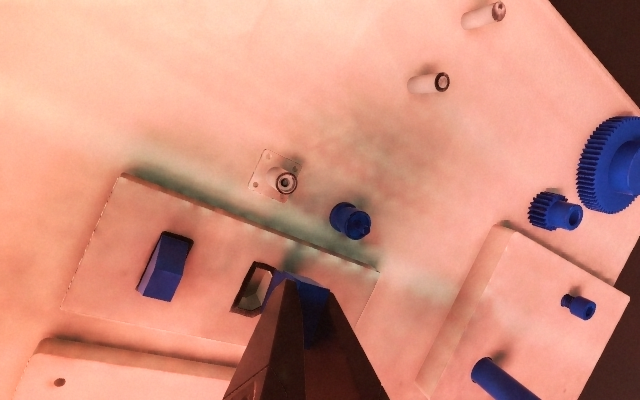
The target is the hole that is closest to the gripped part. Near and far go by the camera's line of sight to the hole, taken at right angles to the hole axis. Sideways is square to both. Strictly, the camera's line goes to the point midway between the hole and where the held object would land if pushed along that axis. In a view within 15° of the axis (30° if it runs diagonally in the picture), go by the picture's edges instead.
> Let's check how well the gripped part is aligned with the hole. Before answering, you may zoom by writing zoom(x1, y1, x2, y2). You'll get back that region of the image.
zoom(220, 240, 350, 370)
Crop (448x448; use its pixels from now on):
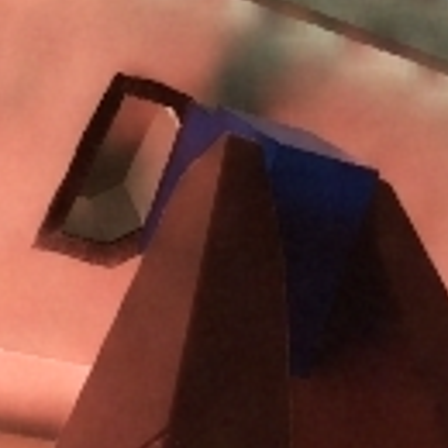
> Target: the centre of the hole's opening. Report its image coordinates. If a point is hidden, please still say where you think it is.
(129, 174)
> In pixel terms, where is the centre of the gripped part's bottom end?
(196, 182)
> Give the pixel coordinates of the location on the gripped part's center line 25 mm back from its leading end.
(286, 255)
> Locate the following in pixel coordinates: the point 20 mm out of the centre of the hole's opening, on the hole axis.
(173, 263)
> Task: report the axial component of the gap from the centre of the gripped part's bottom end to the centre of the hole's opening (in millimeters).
5.3 mm
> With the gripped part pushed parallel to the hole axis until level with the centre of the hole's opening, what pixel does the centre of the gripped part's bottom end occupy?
(184, 161)
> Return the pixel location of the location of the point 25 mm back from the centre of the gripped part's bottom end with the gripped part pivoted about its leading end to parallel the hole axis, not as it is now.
(266, 301)
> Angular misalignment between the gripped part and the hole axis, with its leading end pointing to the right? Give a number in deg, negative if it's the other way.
-9
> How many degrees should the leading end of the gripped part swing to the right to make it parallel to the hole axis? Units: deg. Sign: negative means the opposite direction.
9
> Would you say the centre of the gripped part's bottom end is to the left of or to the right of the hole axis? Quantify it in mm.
Right, 6.2 mm
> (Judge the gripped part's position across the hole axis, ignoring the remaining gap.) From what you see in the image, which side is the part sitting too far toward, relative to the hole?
The right
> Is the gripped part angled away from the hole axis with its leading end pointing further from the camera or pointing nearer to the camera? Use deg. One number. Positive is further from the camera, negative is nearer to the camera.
7
